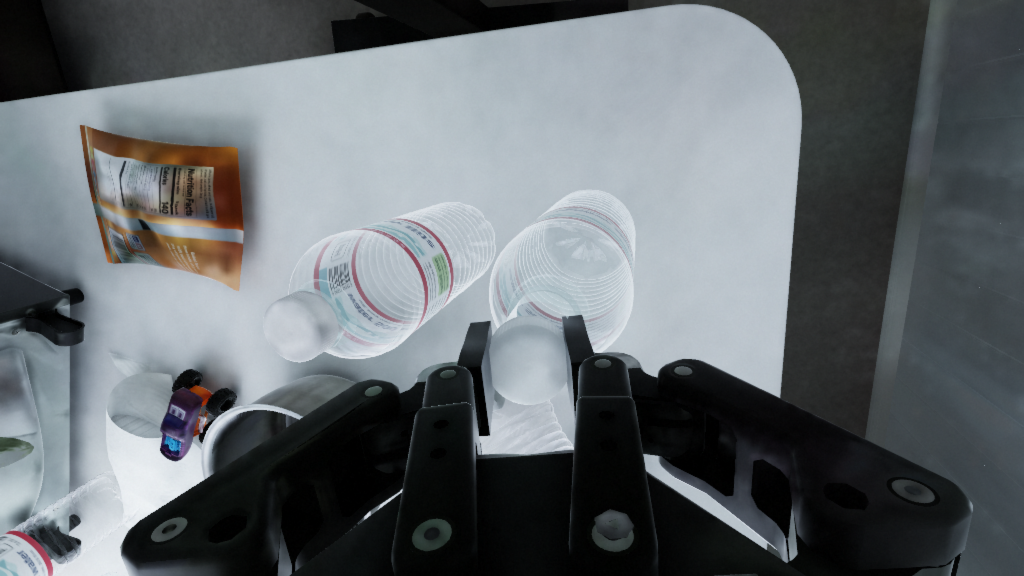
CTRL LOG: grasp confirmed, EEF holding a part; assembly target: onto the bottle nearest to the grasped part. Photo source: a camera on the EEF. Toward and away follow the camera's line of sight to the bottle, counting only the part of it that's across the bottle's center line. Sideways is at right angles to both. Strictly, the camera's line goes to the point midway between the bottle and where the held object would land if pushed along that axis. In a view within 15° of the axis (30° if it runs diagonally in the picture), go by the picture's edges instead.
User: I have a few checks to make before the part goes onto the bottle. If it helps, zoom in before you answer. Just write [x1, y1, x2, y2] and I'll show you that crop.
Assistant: [470, 240, 640, 410]
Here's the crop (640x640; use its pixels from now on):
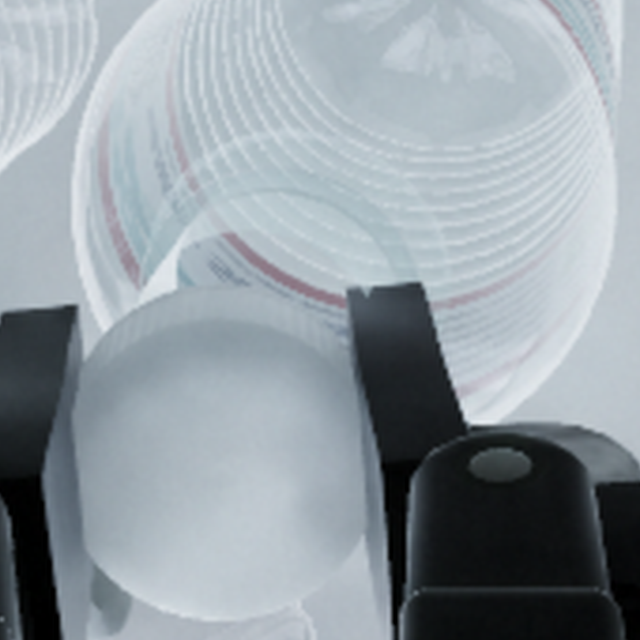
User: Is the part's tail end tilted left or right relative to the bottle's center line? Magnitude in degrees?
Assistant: right, 8 degrees
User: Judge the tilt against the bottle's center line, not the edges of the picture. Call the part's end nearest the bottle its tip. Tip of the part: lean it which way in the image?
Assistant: Right
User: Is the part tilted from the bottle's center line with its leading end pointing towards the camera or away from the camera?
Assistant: away
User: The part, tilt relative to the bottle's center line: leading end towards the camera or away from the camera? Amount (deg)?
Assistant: away, 10 degrees
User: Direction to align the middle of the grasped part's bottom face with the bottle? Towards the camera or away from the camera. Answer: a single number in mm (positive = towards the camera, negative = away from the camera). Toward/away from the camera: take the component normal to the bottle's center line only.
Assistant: 6
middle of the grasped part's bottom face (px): [220, 431]
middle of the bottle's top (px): [278, 310]
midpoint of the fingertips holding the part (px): [217, 388]
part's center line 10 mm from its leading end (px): [220, 470]
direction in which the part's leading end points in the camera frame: [0.03, -0.19, 0.98]
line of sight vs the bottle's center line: 23 degrees
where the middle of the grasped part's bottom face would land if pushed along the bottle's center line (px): [254, 364]
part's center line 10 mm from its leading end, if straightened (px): [195, 480]
